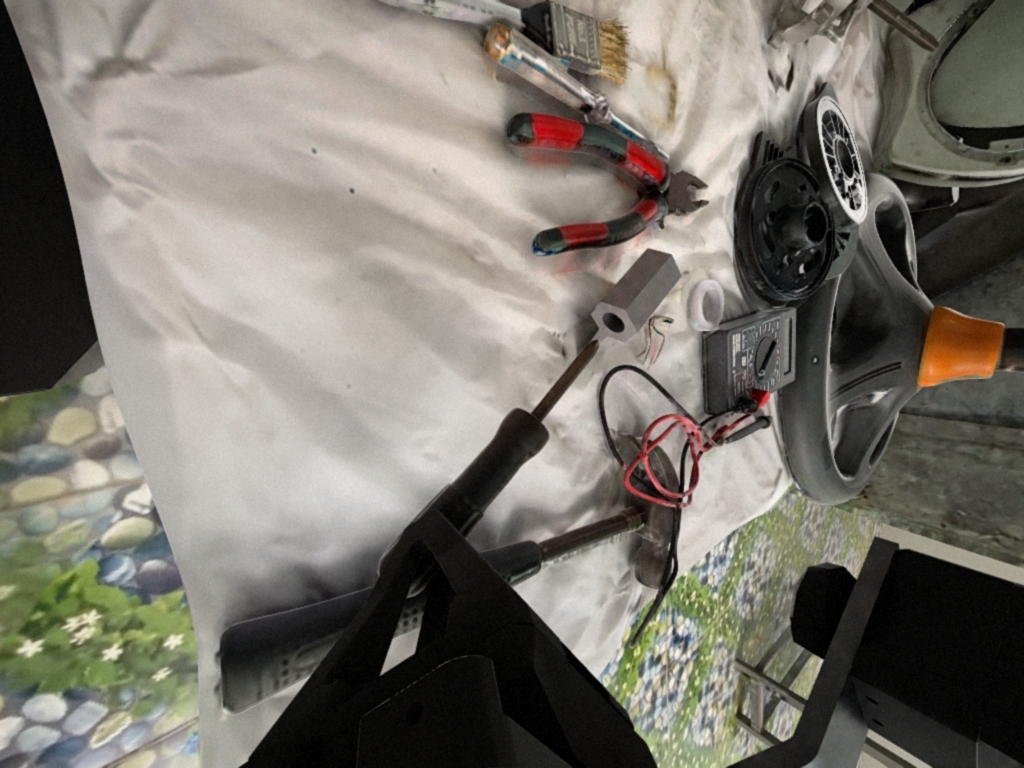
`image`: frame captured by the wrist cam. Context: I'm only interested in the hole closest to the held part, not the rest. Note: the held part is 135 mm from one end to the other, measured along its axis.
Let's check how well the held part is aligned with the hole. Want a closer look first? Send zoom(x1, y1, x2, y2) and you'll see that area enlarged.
zoom(540, 270, 660, 390)
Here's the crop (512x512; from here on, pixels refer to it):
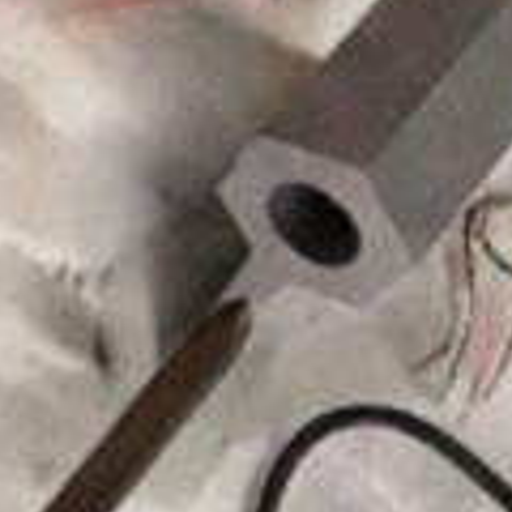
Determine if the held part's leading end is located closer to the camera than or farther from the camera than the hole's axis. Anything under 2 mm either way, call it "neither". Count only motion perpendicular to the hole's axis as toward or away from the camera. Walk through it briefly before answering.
Leading end at x=249, y=300, hole at x=312, y=225
Gap along the axis ≈ 15.9 mm
Pushed straight in, it lands at x=325, y=208
Its miss has a component of 21.3 px closer to the camera
Scale that way ≈ 5.54 px/mm
Offset = 21.3 / 5.54 = 3.8 mm
Answer: closer
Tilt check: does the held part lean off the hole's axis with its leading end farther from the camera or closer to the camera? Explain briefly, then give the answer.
If it were straight, the held part would be seen about 56° from end-on
It's seen about 60° from end-on
Its tail end leans 60 - 56 = 4° farther from the camera, so its leading end points closer to the camera
Answer: closer
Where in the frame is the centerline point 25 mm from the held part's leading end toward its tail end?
x=112, y=461
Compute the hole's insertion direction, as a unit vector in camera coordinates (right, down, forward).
[0.62, -0.69, 0.37]
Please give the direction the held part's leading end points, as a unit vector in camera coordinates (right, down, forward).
[0.64, -0.71, 0.30]
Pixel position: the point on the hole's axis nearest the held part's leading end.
x=236, y=315
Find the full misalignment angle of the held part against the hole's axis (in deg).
4°
